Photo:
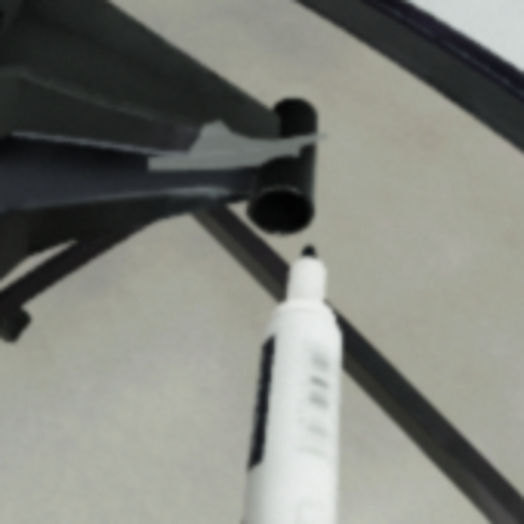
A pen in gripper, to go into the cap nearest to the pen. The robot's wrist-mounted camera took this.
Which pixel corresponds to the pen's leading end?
(309, 246)
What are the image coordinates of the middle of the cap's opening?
(280, 212)
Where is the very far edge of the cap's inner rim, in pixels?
(279, 232)
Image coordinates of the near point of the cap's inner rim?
(282, 191)
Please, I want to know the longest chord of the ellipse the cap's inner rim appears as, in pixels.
55
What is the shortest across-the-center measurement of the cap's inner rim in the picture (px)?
41
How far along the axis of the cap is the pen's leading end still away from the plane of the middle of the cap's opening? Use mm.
2.8 mm
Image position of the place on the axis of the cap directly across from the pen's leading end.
(279, 221)
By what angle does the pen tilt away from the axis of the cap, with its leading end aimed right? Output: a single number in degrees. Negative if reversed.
0
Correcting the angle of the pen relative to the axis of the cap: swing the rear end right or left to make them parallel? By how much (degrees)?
0 degrees
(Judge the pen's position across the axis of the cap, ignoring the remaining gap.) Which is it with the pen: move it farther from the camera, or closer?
Move it closer to the camera, 6.6 mm.
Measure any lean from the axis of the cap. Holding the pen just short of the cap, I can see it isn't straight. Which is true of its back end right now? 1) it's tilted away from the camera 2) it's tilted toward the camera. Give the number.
2
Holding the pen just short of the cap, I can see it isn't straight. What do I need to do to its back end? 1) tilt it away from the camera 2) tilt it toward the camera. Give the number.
1
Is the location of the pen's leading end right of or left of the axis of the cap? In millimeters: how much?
6.8 mm right
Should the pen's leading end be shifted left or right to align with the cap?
left
